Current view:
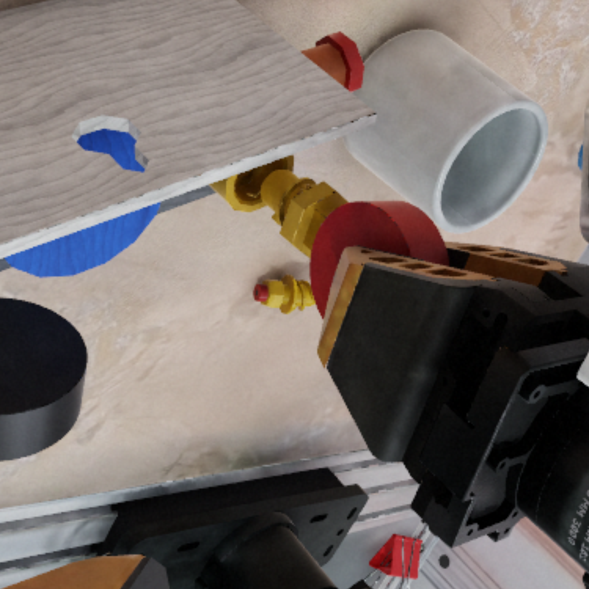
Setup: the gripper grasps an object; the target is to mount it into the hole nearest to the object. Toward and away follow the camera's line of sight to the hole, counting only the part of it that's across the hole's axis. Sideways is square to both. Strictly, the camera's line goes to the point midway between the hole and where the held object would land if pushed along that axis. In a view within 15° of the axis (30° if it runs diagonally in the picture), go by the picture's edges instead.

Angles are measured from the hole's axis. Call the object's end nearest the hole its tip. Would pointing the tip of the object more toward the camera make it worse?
No
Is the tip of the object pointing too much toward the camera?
No
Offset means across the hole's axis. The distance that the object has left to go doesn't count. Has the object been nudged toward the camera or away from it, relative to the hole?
Away from it
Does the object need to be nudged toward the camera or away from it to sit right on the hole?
Toward it
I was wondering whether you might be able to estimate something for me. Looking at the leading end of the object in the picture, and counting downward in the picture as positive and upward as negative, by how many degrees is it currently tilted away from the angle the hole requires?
+2.2°
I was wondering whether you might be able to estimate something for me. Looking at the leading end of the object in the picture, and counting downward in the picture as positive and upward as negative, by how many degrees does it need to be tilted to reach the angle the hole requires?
-2.2°
